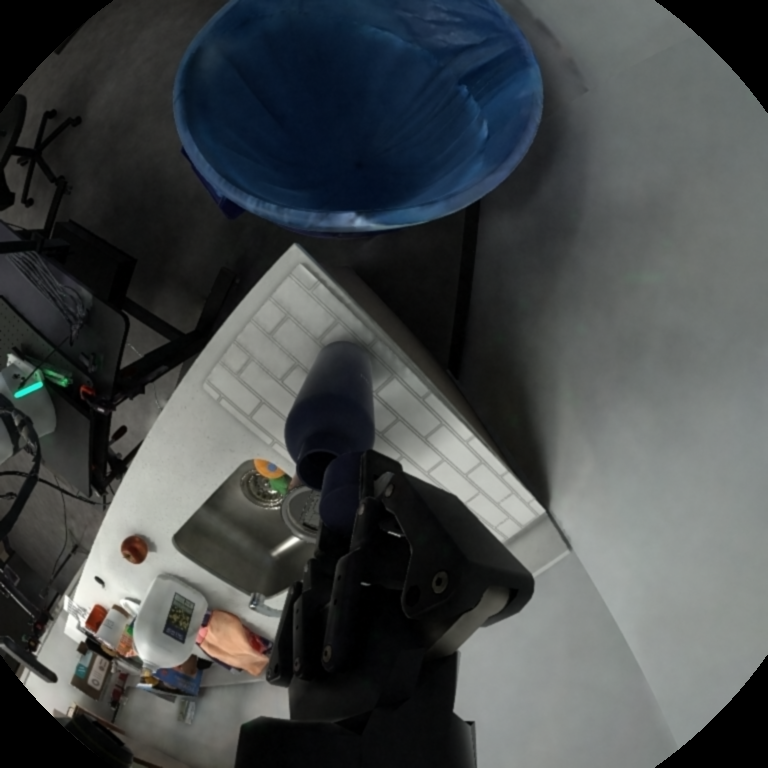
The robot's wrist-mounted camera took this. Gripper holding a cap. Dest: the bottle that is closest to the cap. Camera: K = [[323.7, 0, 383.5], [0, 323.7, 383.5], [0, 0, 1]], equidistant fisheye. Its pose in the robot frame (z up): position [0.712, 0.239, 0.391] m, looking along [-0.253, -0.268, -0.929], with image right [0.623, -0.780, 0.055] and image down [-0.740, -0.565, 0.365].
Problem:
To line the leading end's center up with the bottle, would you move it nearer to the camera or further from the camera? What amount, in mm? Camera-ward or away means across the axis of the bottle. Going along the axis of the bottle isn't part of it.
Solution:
further, 17 mm
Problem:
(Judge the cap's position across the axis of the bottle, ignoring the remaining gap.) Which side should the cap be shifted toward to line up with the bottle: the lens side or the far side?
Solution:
the far side
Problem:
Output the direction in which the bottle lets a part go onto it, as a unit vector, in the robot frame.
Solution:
[0.00, 0.00, -1.00]
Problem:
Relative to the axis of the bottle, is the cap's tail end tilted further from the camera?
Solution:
yes
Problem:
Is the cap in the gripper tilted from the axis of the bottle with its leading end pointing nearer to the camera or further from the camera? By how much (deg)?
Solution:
nearer, 3 degrees
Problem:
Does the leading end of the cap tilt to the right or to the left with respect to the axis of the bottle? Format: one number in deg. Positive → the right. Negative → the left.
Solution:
+1
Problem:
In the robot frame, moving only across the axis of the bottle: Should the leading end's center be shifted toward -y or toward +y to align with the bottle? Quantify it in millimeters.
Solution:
+y, 12 mm
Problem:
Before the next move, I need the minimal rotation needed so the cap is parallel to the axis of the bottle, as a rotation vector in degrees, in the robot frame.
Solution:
[-1, 3, 0]
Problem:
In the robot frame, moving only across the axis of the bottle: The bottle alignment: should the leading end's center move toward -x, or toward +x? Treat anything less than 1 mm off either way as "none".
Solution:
-x
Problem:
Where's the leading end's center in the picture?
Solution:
[361, 479]
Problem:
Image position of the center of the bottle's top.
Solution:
[322, 471]
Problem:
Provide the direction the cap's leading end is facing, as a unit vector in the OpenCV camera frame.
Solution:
[-0.03, -0.42, 0.91]
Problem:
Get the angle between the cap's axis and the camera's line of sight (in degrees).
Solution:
42 degrees
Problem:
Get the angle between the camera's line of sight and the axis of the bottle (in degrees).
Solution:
38 degrees
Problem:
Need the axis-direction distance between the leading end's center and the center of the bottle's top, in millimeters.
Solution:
26 mm
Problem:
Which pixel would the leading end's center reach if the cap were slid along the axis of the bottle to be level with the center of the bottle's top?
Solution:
[361, 454]
